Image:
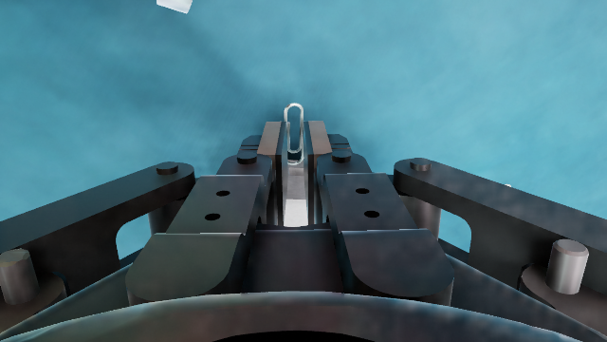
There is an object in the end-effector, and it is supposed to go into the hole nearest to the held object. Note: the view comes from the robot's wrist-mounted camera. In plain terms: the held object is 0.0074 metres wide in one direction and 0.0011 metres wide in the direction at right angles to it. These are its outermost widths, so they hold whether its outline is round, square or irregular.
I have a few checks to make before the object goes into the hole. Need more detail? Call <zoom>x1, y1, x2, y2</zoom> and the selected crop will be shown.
<zoom>230, 100, 330, 200</zoom>
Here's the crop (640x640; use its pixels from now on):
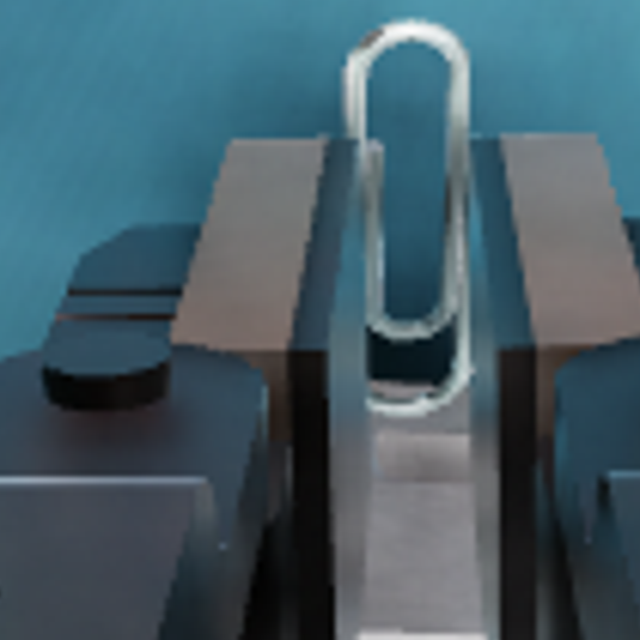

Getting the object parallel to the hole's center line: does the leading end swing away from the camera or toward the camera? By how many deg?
away, 4°

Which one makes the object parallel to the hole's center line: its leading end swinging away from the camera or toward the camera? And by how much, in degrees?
away, 4°

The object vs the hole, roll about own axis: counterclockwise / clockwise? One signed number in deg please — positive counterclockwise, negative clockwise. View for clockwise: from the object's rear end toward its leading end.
0

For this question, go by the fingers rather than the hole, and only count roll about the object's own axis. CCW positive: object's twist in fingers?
+8°

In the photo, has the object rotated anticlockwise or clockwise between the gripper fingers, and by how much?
It has rotated 8° anticlockwise between the fingers.

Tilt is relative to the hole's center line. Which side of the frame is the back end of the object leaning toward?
Left

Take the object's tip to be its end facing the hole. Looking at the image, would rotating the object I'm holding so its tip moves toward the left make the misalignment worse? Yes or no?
No
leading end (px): (406, 413)
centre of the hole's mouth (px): (456, 457)
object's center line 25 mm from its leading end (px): (417, 68)
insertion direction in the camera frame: [-0.24, 0.59, 0.77]
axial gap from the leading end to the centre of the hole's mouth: 3.0 mm
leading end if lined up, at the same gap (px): (469, 427)
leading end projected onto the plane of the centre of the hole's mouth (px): (394, 443)
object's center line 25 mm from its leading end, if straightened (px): (516, 120)
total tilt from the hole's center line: 14°
